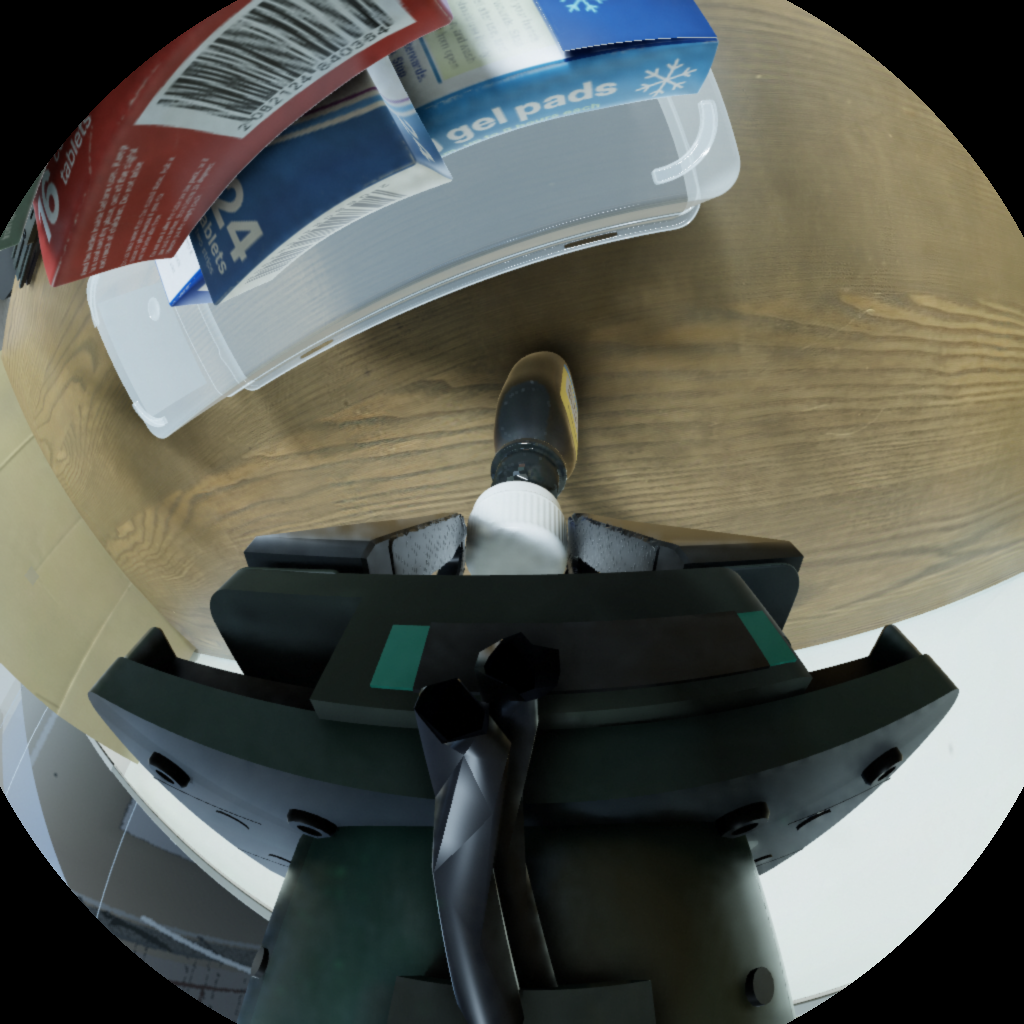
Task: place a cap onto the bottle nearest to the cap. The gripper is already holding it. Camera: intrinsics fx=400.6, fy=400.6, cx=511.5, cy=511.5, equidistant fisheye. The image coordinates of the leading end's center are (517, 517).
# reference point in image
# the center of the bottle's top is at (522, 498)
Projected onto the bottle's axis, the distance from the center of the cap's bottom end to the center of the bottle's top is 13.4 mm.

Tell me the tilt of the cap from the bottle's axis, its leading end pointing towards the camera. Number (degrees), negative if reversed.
-1
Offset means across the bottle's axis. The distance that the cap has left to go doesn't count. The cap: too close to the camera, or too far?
Too close
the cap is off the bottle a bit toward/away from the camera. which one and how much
toward, 2 mm
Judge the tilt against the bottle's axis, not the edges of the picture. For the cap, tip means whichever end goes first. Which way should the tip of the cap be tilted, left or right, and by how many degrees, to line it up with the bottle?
Right, 7 degrees
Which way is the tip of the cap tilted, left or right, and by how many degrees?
Left, 7 degrees
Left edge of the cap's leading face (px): (472, 510)
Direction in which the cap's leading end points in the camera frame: [0.03, -0.62, 0.78]
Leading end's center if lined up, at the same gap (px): (517, 523)
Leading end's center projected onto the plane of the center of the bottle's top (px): (522, 493)
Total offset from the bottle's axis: 0.2 cm
